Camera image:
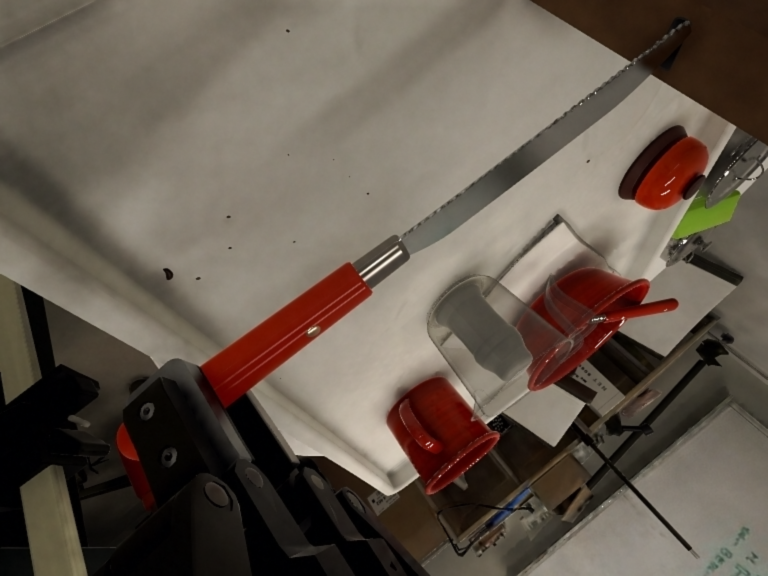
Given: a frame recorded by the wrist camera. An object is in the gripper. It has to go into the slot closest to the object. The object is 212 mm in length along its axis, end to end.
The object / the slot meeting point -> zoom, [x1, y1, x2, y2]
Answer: [498, 0, 768, 270]
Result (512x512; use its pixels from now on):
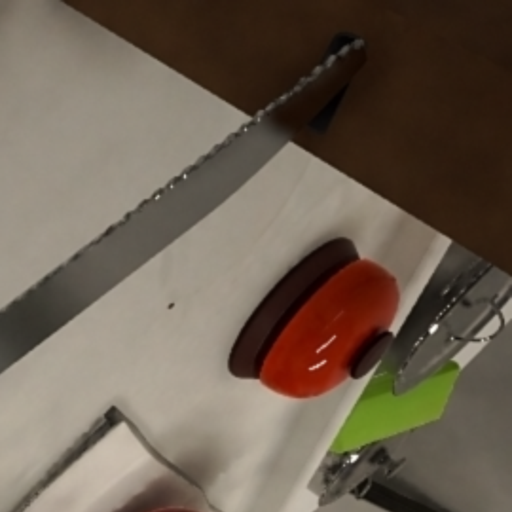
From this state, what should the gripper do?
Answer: Swing the object's rear end 4 deg to the near side, pivoting on its leading end. Shift the object 11.9 mm to the far side. Then slide it straight in.
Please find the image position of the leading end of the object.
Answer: [364, 56]
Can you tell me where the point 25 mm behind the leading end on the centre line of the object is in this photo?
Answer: [240, 150]
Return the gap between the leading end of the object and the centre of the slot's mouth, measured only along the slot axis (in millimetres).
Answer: 4.2
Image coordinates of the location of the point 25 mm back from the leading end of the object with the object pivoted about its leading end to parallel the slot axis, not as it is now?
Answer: [247, 144]
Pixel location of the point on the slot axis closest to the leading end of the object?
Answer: [311, 97]
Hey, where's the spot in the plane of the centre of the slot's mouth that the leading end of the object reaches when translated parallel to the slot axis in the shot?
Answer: [384, 41]
